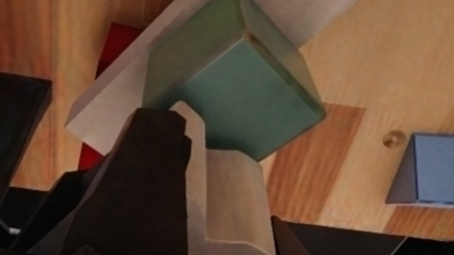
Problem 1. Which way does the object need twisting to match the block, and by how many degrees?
Clockwise, 2.0°

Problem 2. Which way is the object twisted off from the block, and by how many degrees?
Counterclockwise, 2.0°

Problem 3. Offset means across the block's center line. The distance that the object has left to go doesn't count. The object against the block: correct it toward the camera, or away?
toward the camera

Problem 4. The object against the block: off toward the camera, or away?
away

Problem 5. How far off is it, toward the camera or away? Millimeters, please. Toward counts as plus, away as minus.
-7.3 mm

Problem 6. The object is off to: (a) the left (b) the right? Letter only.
a

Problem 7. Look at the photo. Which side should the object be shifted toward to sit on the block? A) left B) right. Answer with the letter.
B
